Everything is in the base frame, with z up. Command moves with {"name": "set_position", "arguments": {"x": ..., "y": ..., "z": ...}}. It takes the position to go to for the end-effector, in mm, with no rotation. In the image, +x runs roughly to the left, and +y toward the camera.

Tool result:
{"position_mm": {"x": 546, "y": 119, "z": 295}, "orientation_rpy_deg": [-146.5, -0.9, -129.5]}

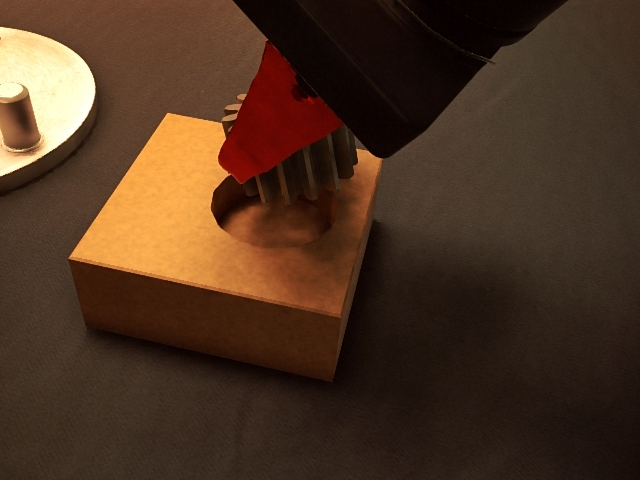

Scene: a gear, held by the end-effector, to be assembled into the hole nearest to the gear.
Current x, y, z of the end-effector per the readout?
{"x": 546, "y": 119, "z": 295}
